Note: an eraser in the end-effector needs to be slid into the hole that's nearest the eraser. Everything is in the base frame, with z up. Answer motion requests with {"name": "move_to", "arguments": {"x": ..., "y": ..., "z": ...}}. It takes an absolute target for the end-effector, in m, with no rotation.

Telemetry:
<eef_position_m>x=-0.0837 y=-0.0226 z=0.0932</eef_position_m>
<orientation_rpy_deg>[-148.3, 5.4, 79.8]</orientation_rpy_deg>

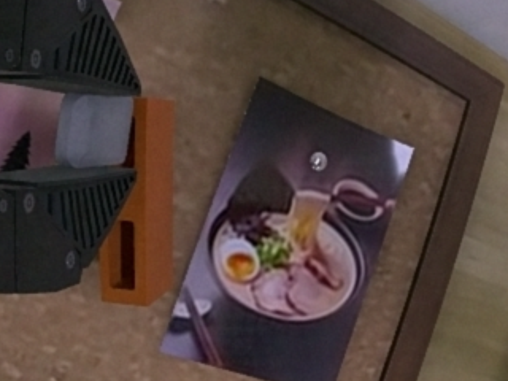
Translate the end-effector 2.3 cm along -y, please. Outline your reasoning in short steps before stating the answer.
Now at x=-0.0837 y=-0.0226 z=0.0932
Move by x=0.0000 y=-0.0230 z=0.0000
x: -0.0837 + 0.0000 = -0.0837
y: -0.0226 - 0.0230 = -0.0456
z: 0.0932 + 0.0000 = 0.0932
Final answer: {"name": "move_to", "arguments": {"x": -0.0837, "y": -0.0456, "z": 0.0932}}
